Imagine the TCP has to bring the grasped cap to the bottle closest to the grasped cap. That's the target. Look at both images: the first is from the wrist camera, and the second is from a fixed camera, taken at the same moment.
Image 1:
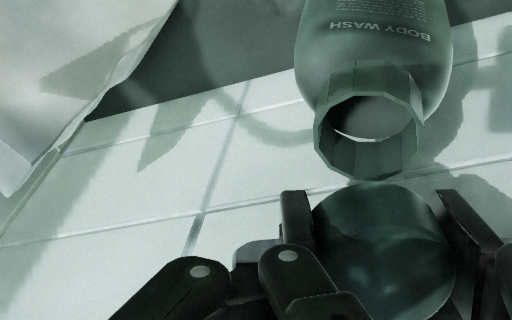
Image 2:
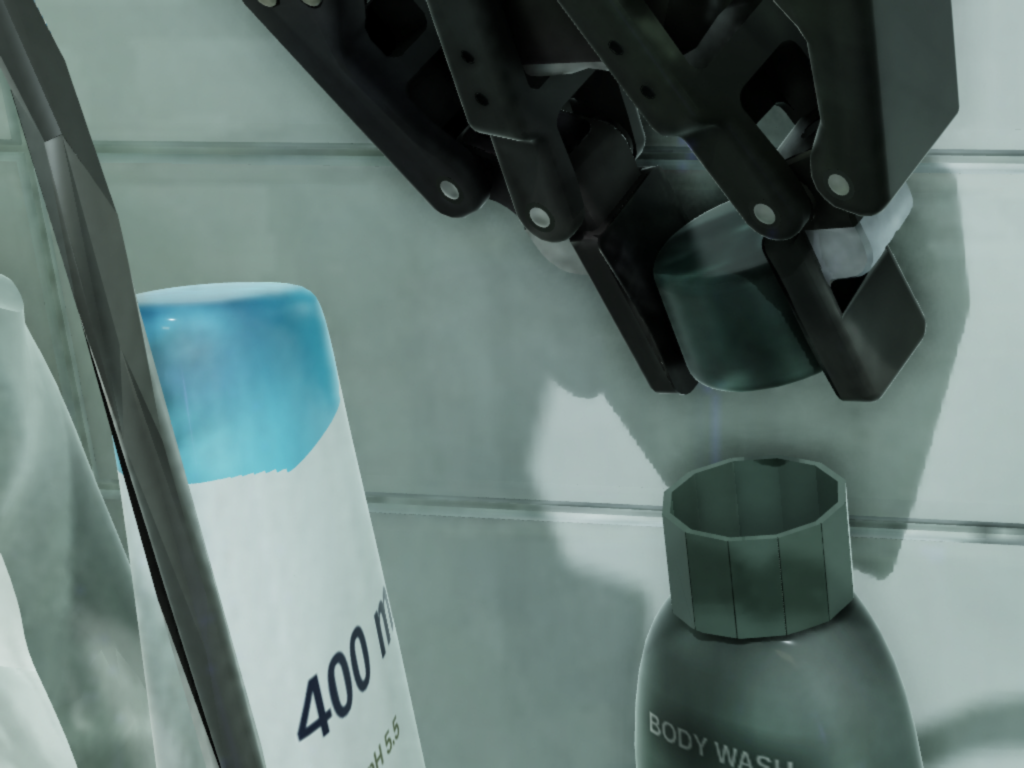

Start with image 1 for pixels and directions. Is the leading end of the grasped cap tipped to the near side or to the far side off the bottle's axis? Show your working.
If it were straight, the grasped cap would be seen about 44° from end-on
It's seen about 36° from end-on
Its back end leans 44 - 36 = 8° to the near side, so its leading end points to the far side
So: far side
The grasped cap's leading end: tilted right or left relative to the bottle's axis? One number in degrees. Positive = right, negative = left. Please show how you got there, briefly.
Leading end at (368, 232)
20 mm back along its center line: (382, 277)
If it were straight, that would be at (367, 286)
The difference has a component of 14.9 px right
At about 3.97 px/mm, that's 14.9 / 3.97 = 3.8 mm
Its back end leans asin(3.8 / 20) = 11° that way, so its leading end points left
So: -11
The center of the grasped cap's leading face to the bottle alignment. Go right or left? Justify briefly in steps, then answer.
Leading end at (368, 232), bottle at (367, 138)
Gap along the axis ≈ 21.7 mm
Pushed straight on, it lands at (369, 185)
Its miss has a component of 2.7 px right
Scale that way ≈ 3.32 px/mm
Offset = 2.7 / 3.32 = 0.8 mm
So: left
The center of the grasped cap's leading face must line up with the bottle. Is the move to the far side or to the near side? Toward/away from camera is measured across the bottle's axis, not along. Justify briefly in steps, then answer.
Image 1: leading end at (368, 232), bottle at (367, 138)
Image 2: leading end at (790, 343), bottle at (753, 496)
Let g be the gap along the axis, d the offset away from image 1's camera, and s the offset to the right in image 1
s ≈ 0.8 mm
In image 1 it looks 27.0 mm out along the axis: 0.56 g + 0.83 d = 27.0
In image 2 it looks 26.3 mm out along the axis: 0.89 g + 0.38 d + 0.25 s = 26.3
Solving: g = 21.7 mm, d = 17.9 mm
So: near side
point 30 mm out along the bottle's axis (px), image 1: (365, 204)
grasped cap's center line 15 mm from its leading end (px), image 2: (762, 271)
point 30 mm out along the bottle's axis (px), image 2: (737, 342)
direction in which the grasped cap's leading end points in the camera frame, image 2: [0.36, 0.84, 0.41]
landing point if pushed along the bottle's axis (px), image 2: (801, 453)
